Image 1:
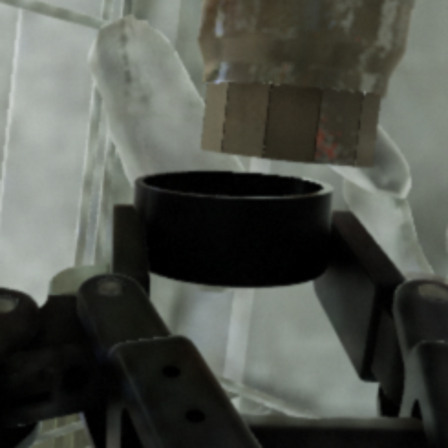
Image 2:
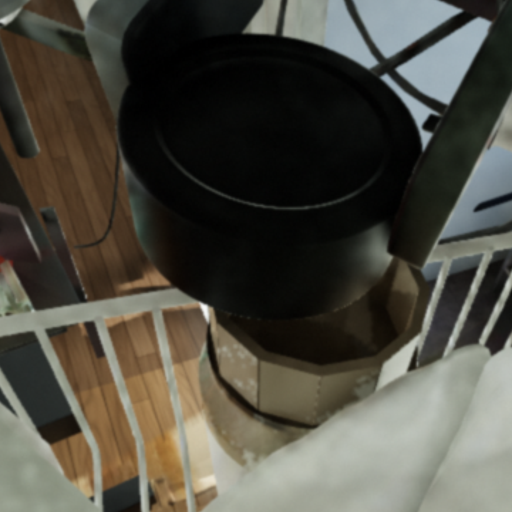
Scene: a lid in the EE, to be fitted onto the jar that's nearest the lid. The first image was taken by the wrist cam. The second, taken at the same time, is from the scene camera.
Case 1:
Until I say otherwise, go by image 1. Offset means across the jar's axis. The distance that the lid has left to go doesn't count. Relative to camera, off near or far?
Near
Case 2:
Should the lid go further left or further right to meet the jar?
right
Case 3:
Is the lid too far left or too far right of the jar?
left
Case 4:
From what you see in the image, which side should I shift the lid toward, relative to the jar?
The right
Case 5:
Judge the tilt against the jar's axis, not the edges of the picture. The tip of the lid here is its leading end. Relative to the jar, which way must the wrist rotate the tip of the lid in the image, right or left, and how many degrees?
Right, 4 degrees
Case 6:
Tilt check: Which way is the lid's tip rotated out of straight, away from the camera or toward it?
The tip is rotated 4° toward the camera.
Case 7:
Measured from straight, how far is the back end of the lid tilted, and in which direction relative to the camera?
4°, away from the camera
